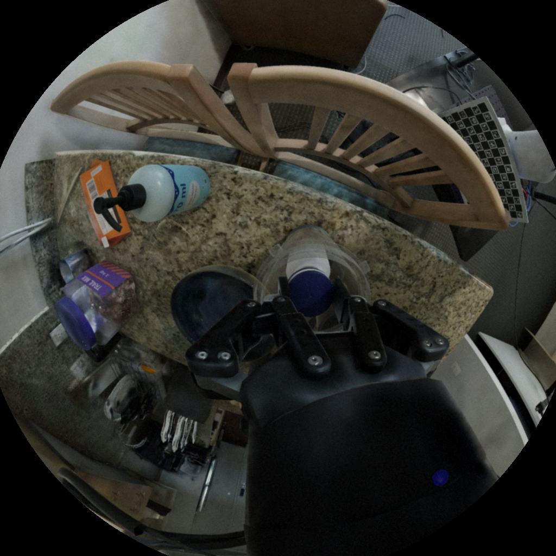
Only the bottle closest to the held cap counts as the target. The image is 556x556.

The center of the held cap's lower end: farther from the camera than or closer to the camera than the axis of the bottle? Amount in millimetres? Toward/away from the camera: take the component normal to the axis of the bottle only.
closer, 8.8 mm

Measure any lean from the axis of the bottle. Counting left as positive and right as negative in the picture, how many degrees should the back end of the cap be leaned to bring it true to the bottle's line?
8.0°
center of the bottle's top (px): (308, 279)
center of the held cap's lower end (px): (308, 290)
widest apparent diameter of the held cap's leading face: 46 px
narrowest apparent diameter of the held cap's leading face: 43 px
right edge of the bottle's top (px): (324, 279)
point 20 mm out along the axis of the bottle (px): (309, 289)
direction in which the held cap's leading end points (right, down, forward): [-0.01, -0.29, 0.96]
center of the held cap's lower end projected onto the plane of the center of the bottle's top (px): (307, 272)
